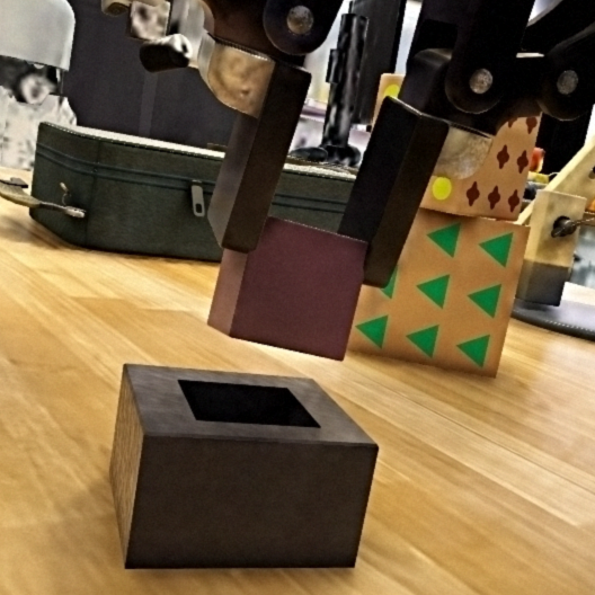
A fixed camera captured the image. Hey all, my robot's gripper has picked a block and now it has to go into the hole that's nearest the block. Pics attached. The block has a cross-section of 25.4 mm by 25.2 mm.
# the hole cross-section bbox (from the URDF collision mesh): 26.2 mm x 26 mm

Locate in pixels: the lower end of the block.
(272, 342)

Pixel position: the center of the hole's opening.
(246, 402)

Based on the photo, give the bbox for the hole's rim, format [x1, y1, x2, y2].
[176, 379, 322, 427]

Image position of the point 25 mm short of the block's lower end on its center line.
(298, 232)

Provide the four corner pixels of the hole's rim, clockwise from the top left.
(176, 379), (287, 387), (322, 427), (196, 420)

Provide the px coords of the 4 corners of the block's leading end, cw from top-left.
(205, 325), (307, 347), (344, 362), (228, 337)

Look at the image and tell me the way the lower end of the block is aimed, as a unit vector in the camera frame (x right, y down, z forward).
[-0.23, 0.97, 0.02]

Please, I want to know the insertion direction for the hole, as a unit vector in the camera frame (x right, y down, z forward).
[-0.18, 0.96, 0.20]

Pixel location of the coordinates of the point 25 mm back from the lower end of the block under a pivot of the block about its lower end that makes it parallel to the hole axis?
(291, 230)

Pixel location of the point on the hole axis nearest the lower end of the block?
(255, 347)

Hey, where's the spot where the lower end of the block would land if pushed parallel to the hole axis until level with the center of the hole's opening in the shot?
(262, 396)

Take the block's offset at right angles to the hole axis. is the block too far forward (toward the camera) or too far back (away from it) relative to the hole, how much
too far back, 6.5 mm

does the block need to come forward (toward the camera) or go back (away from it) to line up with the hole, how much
forward, 6.5 mm

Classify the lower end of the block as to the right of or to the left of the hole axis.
Right

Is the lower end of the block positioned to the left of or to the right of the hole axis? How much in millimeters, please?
Right, 3.4 mm

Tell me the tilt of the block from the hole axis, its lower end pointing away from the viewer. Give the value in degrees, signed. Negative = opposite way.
-10

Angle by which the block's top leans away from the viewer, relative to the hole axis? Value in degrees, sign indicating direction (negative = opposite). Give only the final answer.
+10

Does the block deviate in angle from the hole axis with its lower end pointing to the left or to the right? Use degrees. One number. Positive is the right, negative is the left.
-4

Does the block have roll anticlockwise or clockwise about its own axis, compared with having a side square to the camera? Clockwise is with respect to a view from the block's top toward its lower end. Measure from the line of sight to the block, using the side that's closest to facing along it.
Anticlockwise
